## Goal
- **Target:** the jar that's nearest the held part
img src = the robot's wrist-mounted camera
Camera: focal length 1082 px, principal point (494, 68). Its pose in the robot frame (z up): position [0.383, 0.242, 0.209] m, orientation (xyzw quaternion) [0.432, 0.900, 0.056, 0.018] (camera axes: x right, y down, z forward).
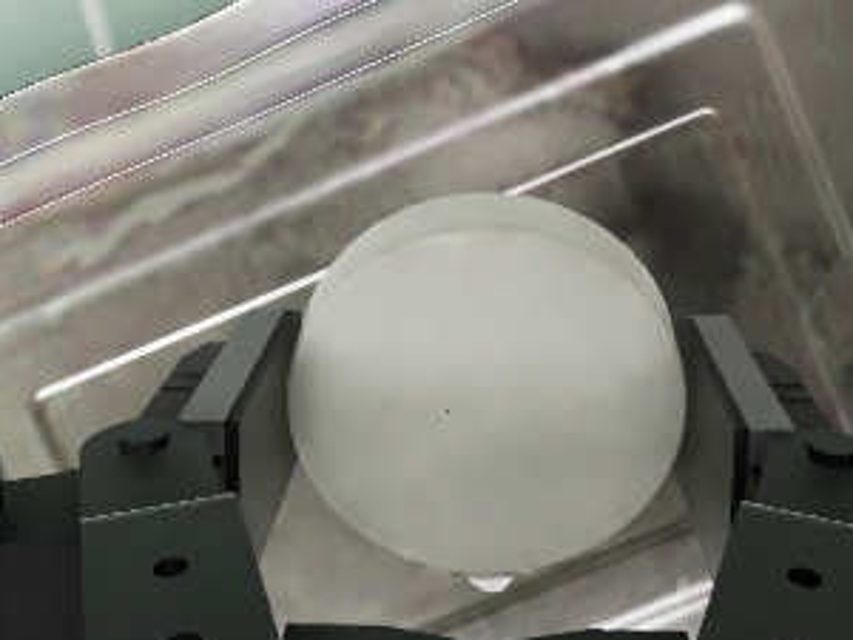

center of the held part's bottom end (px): (487, 363)
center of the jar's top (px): (483, 442)
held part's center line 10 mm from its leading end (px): (486, 405)
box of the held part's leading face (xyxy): [300, 192, 674, 517]
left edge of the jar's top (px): (335, 445)
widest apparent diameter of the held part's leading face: 374 px
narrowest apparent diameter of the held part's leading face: 325 px
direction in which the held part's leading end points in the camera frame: [0.00, -0.30, 0.95]
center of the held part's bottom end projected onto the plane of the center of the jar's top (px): (486, 329)
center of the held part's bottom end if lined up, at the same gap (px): (484, 485)
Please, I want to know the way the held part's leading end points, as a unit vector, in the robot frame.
[-0.16, -0.10, -0.98]
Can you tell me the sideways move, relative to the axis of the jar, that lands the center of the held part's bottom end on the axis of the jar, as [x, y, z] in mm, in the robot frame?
[14.5, 11.0, 0.0]
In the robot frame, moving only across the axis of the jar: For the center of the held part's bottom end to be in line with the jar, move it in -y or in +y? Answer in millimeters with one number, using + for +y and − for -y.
11.0
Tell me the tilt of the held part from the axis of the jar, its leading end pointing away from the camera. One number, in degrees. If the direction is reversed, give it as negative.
-10.9
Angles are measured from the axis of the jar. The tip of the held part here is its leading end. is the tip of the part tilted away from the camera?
no
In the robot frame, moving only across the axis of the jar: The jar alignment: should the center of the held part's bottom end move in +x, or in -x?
+x
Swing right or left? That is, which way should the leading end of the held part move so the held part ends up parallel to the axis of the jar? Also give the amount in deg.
left, 1.2°
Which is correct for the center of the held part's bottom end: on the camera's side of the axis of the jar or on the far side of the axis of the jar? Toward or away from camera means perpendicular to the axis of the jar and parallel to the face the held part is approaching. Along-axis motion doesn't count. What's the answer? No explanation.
camera's side
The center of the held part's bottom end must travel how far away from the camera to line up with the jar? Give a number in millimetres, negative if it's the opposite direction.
18.2
